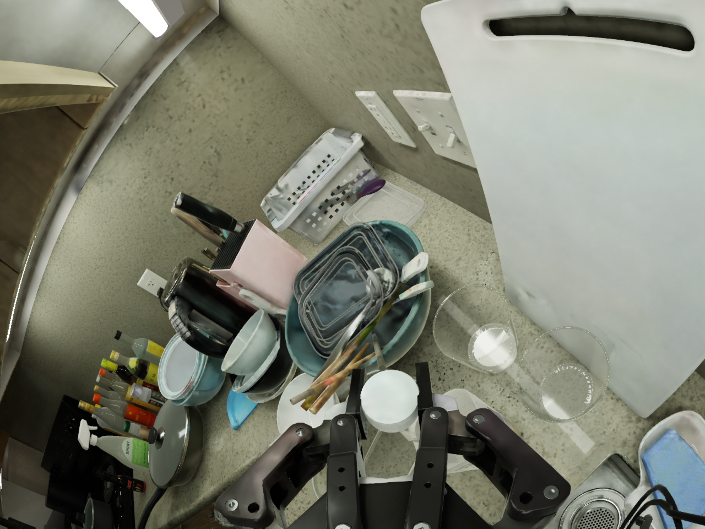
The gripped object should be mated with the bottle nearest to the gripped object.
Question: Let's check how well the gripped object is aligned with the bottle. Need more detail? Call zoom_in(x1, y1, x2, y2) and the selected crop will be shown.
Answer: zoom_in(330, 330, 480, 480)
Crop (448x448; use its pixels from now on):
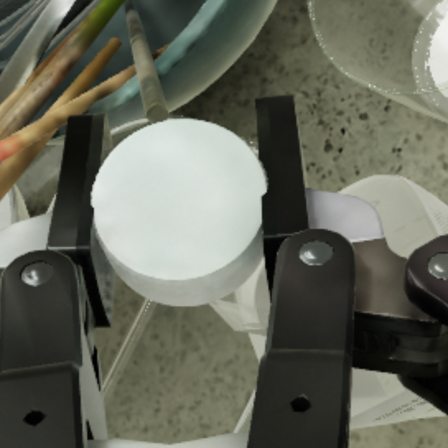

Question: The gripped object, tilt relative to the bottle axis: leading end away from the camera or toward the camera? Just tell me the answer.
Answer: Away

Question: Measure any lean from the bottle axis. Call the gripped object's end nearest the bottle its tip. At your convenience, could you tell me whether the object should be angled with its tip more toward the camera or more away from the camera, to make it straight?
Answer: Toward
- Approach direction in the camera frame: [0.61, 0.51, 0.60]
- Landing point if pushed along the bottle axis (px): (280, 258)
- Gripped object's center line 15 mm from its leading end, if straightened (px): (141, 211)
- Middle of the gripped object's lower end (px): (187, 227)

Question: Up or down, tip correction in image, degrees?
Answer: Up 15°

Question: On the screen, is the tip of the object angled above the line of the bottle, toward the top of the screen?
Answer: No
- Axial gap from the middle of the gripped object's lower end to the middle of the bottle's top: 0.0382 m
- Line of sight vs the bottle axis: 29 deg
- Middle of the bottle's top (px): (255, 276)

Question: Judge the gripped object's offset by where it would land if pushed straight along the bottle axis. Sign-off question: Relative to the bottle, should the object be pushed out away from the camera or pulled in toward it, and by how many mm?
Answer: Out away from the camera, 4.2 mm

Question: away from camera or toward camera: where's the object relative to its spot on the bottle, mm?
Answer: toward camera, 4.2 mm
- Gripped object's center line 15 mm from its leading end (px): (179, 200)
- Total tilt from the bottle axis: 27 deg
